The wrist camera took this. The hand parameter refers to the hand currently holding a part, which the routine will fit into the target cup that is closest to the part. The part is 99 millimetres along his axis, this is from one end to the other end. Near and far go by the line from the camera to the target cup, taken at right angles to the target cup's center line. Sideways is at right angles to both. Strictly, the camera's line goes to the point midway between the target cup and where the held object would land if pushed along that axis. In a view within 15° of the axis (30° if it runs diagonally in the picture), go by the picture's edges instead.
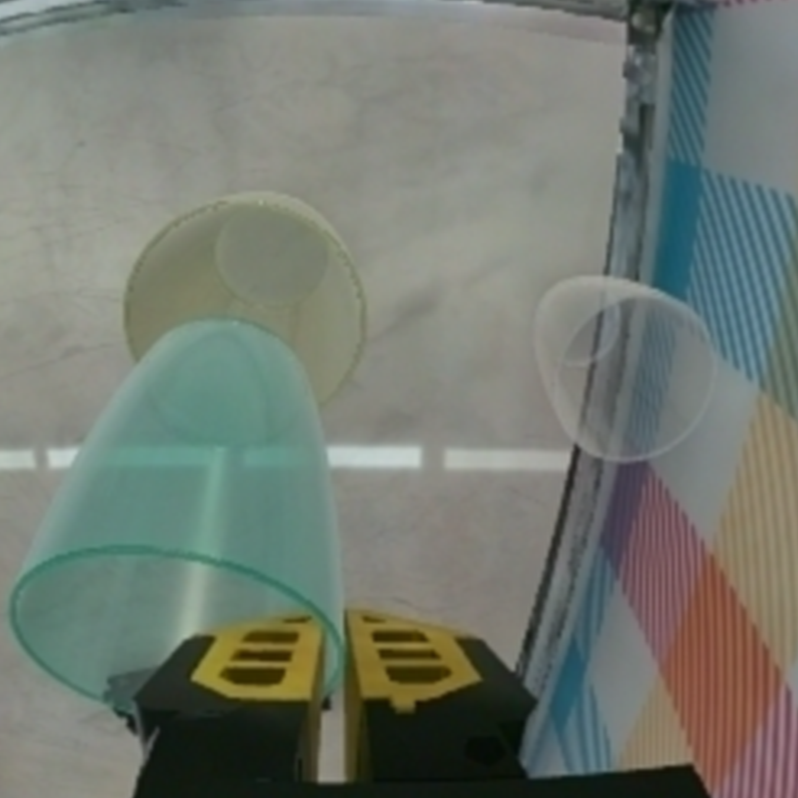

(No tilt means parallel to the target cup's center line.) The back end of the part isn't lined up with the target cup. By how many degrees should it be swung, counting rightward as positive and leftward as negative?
-5°
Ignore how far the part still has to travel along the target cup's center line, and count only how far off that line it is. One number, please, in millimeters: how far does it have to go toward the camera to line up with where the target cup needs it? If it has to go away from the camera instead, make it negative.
+17.9 mm
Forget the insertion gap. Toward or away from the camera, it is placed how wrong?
Too far away from the camera
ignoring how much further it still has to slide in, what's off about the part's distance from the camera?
it's too far
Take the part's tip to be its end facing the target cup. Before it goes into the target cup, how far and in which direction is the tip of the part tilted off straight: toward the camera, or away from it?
15° toward the camera
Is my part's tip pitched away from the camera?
No.
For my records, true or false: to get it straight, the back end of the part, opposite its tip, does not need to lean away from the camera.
True
